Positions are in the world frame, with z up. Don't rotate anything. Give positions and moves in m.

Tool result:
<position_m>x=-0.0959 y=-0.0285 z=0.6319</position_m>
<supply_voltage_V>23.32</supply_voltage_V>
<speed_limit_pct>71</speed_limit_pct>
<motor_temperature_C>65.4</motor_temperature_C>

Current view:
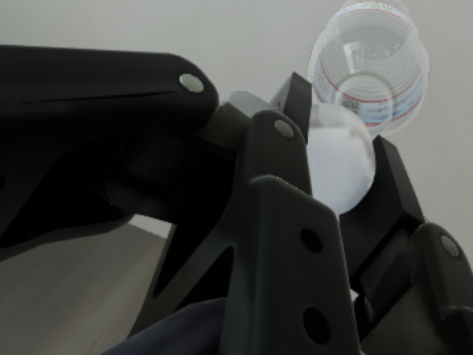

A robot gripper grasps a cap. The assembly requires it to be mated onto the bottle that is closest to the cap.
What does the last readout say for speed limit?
71%
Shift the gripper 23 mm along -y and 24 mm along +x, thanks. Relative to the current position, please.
x=0.0240 y=-0.0230 z=0.0000
